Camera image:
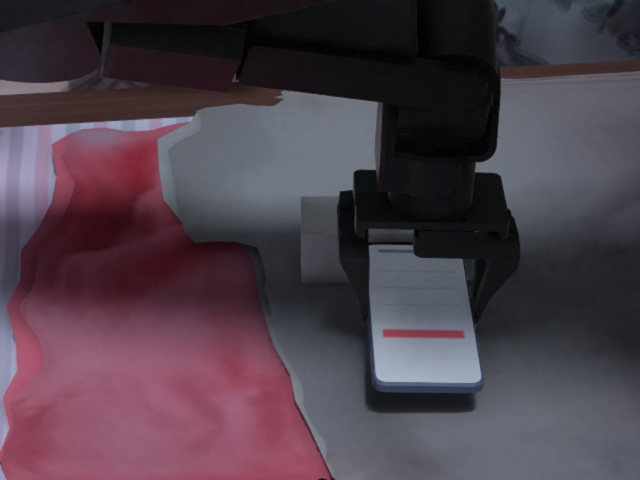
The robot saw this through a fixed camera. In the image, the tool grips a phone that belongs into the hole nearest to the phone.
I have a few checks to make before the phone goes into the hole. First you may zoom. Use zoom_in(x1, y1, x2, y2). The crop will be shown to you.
zoom_in(290, 200, 510, 420)
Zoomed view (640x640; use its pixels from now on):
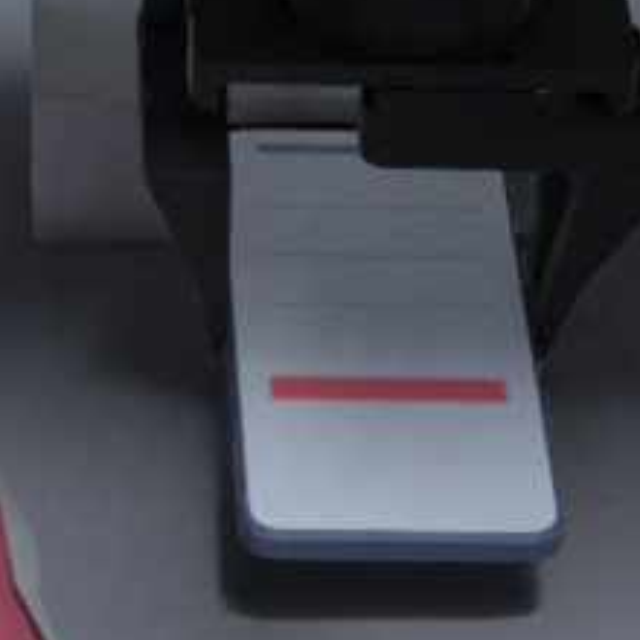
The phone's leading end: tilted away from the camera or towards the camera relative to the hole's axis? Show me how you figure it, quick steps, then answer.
If it were straight, the phone would be seen about 34° from end-on
It's seen about 36° from end-on
Its tail end leans 36 - 34 = 2° away from the camera, so its leading end points towards the camera
Final answer: towards
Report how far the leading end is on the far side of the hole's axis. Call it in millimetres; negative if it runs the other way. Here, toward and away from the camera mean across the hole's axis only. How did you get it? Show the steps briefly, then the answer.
Leading end at (356, 141), hole at (349, 138)
Gap along the axis ≈ 5.4 mm
Pushed straight in, it lands at (354, 129)
Its miss has a component of 8.7 px towards the camera
Scale that way ≈ 3.22 px/mm
Offset = 8.7 / 3.22 = 2.7 mm
Final answer: -2.7
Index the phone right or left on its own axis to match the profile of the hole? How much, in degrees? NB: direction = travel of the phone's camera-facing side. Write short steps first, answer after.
Across its leading end, its midline runs from (223, 138) to (488, 143)
Matched to the hole, that would run from (223, 142) to (488, 139)
So it's rolled about 2° right
Final answer: 2° left
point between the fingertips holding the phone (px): (376, 339)
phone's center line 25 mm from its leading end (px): (362, 198)
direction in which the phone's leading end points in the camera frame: [-0.02, -0.57, 0.82]
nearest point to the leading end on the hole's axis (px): (350, 150)
